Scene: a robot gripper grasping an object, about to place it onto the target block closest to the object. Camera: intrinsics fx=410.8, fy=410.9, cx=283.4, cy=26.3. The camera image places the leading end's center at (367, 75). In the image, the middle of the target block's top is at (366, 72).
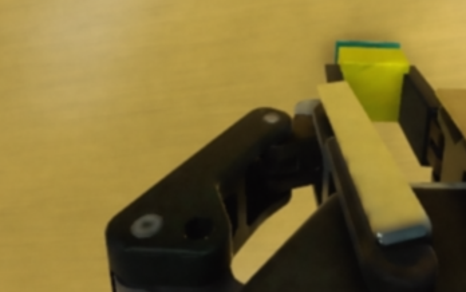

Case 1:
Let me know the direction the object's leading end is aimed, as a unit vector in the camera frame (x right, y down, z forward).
[0.04, -0.36, 0.93]

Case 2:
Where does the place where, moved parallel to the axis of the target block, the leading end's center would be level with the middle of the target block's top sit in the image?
(366, 72)

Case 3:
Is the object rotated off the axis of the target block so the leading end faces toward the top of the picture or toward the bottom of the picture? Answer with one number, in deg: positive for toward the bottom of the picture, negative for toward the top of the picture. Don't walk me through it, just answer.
-23

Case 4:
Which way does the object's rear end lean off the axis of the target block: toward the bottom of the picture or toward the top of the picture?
Down

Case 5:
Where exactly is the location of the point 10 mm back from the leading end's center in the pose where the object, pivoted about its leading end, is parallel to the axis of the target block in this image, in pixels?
(367, 77)

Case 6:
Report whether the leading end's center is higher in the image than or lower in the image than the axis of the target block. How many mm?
Lower, 0.3 mm

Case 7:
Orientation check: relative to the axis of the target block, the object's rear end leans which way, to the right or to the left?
Right

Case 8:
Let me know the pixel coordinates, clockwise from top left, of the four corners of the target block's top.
(335, 40), (401, 42), (399, 104), (333, 100)

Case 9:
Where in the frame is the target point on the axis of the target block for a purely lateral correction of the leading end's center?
(367, 74)

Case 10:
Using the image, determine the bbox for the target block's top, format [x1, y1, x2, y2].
[333, 40, 401, 104]

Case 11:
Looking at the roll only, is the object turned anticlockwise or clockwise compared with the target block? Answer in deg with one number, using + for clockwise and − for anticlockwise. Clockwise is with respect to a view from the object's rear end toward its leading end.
1

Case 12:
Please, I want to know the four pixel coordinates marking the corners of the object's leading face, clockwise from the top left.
(338, 46), (401, 48), (394, 103), (334, 101)

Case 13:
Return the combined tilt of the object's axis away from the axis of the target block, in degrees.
24 deg
